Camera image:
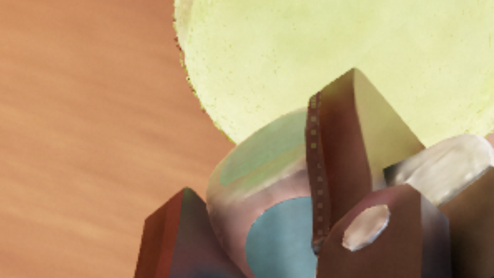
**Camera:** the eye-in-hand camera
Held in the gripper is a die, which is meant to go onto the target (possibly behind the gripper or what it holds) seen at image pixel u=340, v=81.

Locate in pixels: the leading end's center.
(311, 168)
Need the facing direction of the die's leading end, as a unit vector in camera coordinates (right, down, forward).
[0.10, -0.45, 0.89]
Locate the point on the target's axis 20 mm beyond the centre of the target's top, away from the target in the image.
(327, 144)
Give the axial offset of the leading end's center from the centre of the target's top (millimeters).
23.9 mm
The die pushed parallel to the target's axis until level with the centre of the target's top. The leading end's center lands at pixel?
(328, 91)
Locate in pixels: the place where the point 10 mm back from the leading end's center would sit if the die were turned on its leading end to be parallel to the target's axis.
(302, 206)
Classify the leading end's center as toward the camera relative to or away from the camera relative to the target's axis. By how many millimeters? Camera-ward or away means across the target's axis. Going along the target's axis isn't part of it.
away, 2.0 mm
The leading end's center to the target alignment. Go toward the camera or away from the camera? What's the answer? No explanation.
toward
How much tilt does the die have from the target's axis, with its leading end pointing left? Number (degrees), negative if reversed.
4
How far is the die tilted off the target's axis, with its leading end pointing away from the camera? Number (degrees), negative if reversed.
5
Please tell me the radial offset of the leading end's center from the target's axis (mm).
2.5 mm
